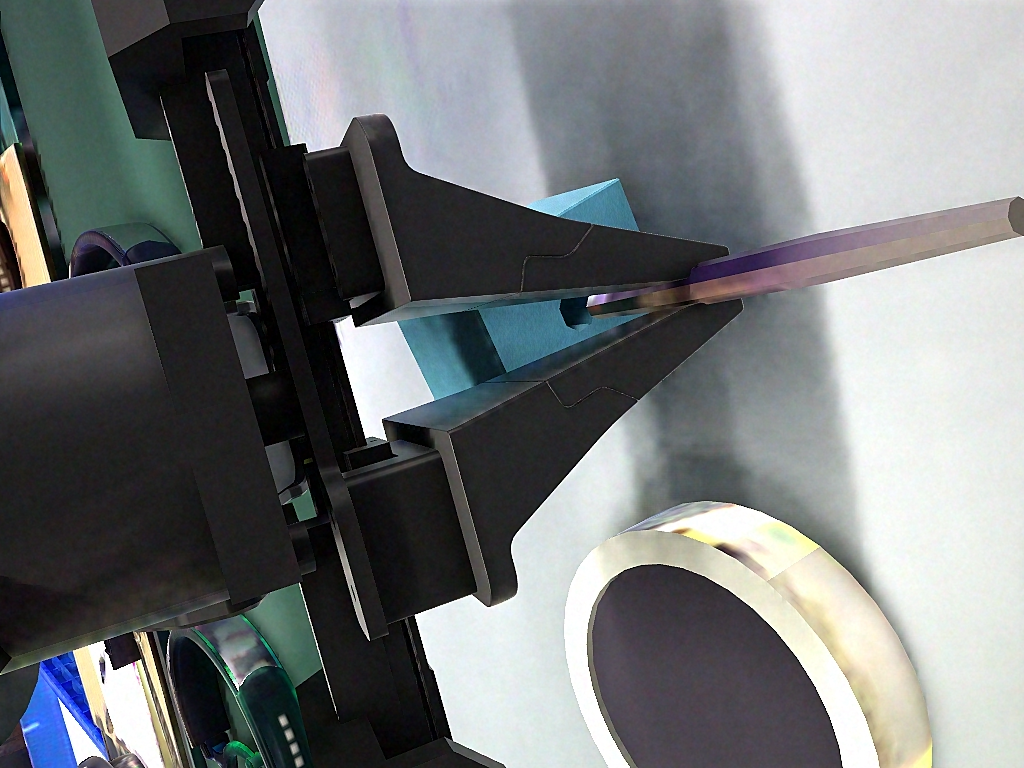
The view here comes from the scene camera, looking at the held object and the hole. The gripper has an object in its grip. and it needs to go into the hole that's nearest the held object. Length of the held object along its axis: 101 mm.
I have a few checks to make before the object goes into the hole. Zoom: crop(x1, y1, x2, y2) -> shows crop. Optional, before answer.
crop(500, 180, 700, 380)
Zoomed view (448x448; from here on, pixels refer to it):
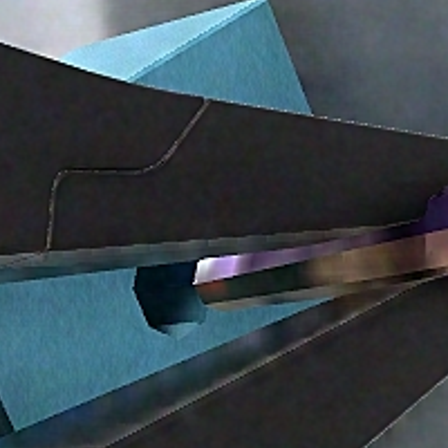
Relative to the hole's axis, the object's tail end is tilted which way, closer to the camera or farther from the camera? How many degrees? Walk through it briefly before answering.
If it were straight, the object would be seen about 44° from end-on
It's seen about 32° from end-on
Its tail end leans 44 - 32 = 12° closer to the camera, so its leading end points farther from the camera
So: 12° closer
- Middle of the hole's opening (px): [173, 285]
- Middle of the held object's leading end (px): [218, 281]
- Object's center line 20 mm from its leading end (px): [333, 257]
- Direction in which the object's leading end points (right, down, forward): [-0.44, 0.03, 0.90]
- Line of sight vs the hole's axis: 43°
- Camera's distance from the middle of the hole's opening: 21.3 cm
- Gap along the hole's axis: 6.8 mm
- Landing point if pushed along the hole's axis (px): [172, 287]
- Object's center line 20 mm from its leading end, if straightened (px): [369, 262]
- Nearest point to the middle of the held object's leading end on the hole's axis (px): [219, 279]
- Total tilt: 13°
